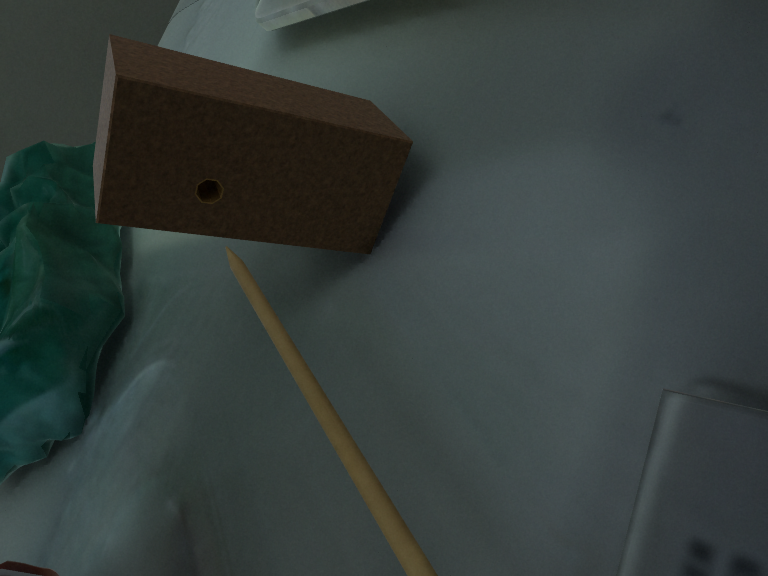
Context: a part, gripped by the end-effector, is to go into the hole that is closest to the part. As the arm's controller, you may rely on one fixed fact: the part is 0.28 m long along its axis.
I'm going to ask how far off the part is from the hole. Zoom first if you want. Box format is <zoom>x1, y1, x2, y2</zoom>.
<zoom>130, 150, 320, 340</zoom>
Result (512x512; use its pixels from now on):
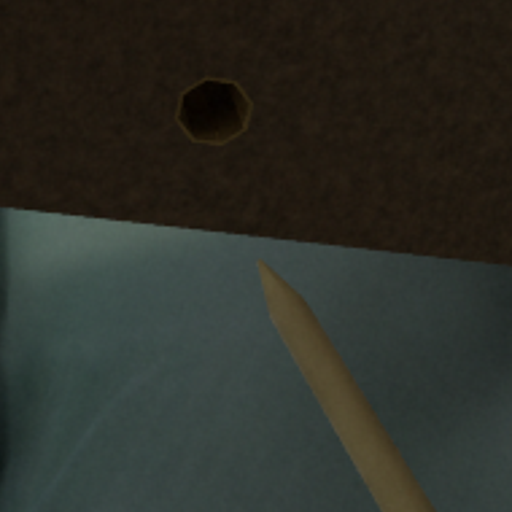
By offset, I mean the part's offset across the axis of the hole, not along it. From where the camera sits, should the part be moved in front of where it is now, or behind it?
in front
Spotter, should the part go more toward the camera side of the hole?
Yes
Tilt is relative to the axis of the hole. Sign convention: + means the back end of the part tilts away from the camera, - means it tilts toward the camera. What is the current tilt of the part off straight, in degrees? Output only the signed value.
-2
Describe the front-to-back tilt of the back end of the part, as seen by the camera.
Leaning toward the camera
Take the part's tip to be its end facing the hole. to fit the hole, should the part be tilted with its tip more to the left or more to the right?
right
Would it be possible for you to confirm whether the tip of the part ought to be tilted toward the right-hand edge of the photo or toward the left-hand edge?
It ought to be tilted toward the right-hand edge.
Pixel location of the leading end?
[259, 261]
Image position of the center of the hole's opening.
[214, 111]
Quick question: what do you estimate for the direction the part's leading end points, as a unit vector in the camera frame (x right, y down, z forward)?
[-0.46, -0.50, 0.73]
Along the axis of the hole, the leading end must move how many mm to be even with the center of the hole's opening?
31 mm
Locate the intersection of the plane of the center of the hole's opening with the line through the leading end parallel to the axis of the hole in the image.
[215, 137]
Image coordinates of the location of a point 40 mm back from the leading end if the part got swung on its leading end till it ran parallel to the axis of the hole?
[336, 477]
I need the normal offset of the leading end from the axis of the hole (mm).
4 mm
